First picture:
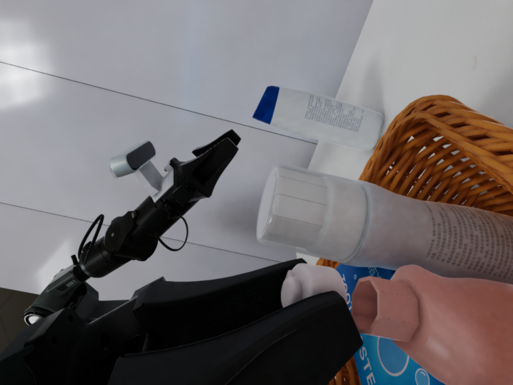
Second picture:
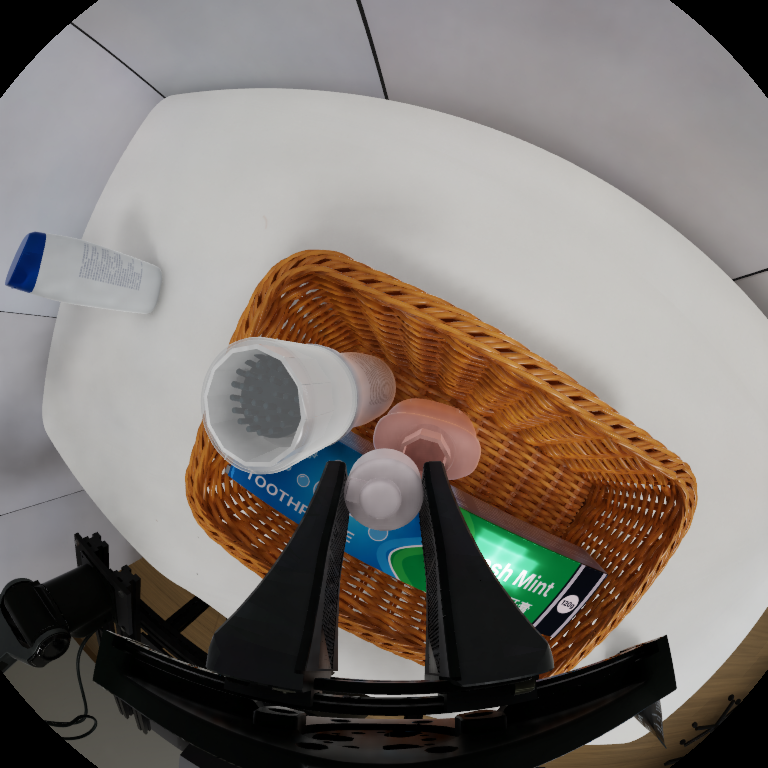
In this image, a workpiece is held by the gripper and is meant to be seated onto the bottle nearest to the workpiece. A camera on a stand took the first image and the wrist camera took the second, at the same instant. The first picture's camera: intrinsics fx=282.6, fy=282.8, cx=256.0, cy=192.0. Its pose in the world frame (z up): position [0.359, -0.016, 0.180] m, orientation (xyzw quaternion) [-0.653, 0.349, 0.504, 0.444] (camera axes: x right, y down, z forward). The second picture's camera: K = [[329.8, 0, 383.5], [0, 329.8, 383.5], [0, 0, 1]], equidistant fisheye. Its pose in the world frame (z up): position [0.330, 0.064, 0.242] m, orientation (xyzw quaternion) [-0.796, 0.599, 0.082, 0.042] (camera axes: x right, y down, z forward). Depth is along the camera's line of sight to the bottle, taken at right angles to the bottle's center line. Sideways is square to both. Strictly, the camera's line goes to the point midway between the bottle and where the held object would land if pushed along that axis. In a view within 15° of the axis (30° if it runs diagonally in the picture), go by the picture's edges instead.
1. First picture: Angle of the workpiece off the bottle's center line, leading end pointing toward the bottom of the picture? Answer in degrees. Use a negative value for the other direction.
-4.1
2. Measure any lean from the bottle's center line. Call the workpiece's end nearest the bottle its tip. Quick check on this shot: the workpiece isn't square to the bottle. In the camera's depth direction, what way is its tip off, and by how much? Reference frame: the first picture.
Away from the camera, 7.5°
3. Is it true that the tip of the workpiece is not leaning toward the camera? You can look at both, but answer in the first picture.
Yes
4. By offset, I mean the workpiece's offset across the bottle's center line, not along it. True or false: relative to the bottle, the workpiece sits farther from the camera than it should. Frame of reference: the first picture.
True
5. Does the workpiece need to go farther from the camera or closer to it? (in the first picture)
Closer to the camera, by 14.3 mm.
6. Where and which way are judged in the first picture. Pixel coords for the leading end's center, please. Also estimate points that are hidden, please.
[329, 300]
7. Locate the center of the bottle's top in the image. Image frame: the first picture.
[364, 304]
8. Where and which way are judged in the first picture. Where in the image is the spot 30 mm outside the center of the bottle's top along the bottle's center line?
[282, 288]
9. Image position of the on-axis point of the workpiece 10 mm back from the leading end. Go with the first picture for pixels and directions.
[307, 297]
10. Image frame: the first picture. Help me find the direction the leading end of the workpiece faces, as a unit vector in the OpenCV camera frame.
[0.95, 0.19, 0.24]
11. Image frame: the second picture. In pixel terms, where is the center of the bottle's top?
[423, 461]
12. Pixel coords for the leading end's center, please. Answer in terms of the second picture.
[384, 481]
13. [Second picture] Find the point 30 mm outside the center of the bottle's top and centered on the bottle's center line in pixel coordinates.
[415, 489]
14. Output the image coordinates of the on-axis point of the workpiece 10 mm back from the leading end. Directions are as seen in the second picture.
[384, 491]
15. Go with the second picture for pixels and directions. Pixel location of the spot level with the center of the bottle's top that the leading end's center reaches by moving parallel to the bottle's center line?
[388, 476]
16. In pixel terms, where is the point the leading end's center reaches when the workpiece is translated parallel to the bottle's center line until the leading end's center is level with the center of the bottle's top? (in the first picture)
[345, 303]
